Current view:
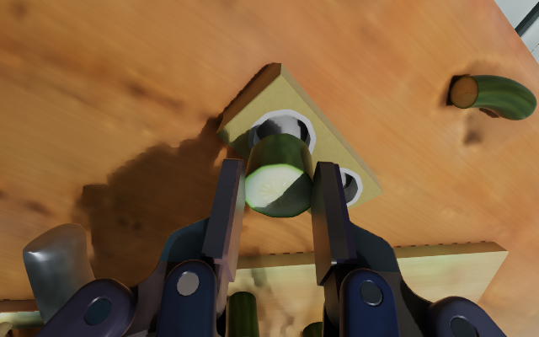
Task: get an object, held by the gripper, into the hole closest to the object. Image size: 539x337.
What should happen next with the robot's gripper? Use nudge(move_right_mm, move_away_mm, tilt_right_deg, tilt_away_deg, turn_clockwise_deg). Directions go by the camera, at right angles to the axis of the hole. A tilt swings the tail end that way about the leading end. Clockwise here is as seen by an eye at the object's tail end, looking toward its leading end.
nudge(0.4, 2.7, 1, 1, 0)

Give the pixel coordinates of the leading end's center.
(280, 161)

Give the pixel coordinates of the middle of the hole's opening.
(282, 141)

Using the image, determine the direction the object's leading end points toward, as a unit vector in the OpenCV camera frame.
[0.08, -0.61, 0.79]

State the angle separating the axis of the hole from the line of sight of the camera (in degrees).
31.8

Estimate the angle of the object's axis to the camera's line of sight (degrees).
35.6

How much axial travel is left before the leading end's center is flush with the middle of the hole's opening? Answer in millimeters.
22.7 mm

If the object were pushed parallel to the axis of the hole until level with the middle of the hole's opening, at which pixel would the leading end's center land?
(281, 137)
